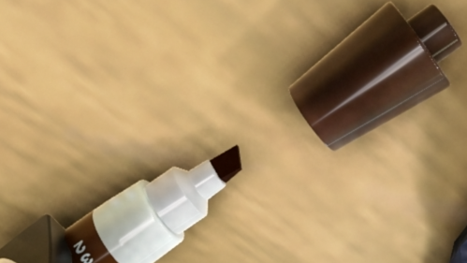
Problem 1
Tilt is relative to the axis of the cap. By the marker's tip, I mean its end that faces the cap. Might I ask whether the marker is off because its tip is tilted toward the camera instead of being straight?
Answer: No

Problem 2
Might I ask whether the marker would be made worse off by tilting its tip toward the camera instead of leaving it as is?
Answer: No

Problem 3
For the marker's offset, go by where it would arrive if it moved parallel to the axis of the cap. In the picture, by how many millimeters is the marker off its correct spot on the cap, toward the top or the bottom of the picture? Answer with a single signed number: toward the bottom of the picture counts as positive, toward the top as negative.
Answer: -2.7 mm

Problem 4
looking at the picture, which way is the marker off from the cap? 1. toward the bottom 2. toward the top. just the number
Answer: 2

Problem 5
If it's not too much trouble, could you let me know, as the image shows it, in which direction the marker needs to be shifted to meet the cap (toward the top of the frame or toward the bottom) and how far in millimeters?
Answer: Toward the bottom of the frame, 2.7 mm
